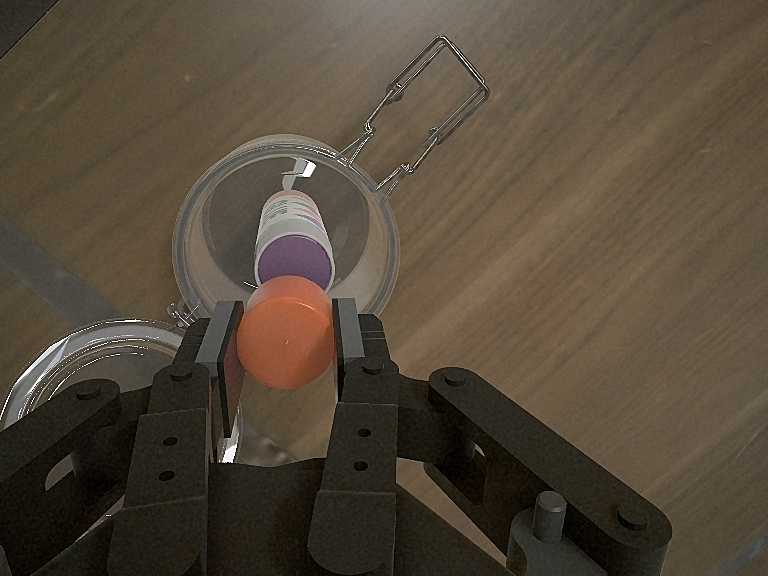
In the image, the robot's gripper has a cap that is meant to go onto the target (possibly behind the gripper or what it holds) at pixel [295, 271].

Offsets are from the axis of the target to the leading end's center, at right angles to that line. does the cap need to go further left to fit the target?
no

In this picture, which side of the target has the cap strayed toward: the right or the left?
It has strayed toward the left.

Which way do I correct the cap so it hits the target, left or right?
right

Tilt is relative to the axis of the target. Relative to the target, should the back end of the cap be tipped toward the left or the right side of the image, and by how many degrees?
Toward the right side, 3 degrees

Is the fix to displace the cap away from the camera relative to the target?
No

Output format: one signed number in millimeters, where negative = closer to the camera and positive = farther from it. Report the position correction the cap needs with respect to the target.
-13

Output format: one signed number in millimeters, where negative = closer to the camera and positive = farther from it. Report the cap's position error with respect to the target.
13

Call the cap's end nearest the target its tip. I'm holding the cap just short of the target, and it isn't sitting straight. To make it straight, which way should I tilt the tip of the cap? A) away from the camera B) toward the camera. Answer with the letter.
B

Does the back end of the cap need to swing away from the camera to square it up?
Yes
